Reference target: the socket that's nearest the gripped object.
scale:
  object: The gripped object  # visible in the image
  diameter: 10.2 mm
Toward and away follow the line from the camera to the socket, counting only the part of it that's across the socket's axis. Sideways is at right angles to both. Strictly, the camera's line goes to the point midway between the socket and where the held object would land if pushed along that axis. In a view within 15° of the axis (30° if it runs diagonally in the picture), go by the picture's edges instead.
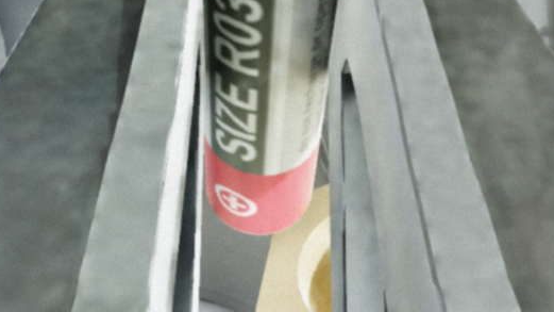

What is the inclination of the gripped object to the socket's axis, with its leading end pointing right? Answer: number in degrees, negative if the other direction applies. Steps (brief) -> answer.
Leading end at [258, 193]
20 mm back along its center line: [264, 83]
If it were straight, that would be at [199, 90]
The difference has a component of 61.0 px right
At about 12.22 px/mm, that's 61.0 / 12.22 = 5.0 mm
Its rear end leans asin(5.0 / 20) = 14° that way, so its leading end points left
Answer: -14
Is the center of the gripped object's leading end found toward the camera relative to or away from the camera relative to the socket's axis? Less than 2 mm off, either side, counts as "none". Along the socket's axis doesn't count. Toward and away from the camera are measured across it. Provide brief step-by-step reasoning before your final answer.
Leading end at [258, 193], socket at [365, 269]
Gap along the axis ≈ 8.7 mm
Pushed straight in, it lands at [278, 228]
Its miss has a component of 76.2 px away from the camera
Scale that way ≈ 9.3 px/mm
Offset = 76.2 / 9.3 = 8.2 mm
Answer: away
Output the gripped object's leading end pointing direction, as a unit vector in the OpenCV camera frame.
[0.02, 0.59, 0.81]
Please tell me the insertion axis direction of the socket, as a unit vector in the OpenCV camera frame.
[0.28, 0.56, 0.78]
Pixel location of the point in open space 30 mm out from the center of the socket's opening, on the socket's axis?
[301, 126]
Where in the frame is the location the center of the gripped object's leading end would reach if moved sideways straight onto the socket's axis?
[350, 235]
